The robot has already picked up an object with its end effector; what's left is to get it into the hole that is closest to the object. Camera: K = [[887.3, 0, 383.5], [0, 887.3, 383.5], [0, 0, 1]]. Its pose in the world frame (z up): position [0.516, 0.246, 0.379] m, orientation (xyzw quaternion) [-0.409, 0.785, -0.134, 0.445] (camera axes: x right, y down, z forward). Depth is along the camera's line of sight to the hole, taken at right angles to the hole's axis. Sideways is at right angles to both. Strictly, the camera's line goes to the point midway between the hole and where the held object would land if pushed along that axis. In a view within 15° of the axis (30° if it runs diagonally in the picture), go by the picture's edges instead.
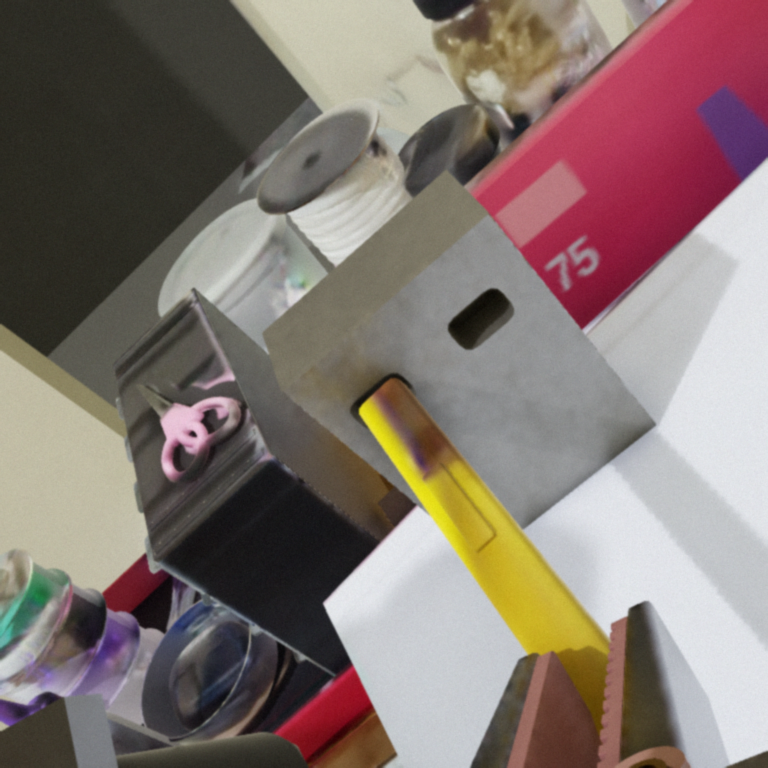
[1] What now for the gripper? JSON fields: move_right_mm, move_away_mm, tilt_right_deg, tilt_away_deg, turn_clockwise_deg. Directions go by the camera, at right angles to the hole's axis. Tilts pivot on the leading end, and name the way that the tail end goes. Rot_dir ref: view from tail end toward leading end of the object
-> {"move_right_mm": 0.0, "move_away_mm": 3.8, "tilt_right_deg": -7, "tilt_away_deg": -6, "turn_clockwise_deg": 1}

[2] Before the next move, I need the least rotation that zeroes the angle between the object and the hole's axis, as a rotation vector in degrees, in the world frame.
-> [0, 7, -5]

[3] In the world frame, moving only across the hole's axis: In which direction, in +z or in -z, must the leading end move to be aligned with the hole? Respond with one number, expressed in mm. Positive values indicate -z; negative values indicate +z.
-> 4

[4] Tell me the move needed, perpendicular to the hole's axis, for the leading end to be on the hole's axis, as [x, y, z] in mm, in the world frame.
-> [0.0, 1.0, -3.6]

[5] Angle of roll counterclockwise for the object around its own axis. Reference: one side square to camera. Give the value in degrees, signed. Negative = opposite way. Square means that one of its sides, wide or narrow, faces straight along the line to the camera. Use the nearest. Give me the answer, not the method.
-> 9
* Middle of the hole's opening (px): (383, 402)
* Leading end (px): (380, 397)
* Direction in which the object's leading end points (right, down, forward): [-0.41, -0.53, 0.74]
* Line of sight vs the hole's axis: 37°
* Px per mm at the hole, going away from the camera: 3.0
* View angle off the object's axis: 43°
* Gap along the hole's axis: 3 mm
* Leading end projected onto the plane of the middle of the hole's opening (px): (378, 391)
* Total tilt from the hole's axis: 9°
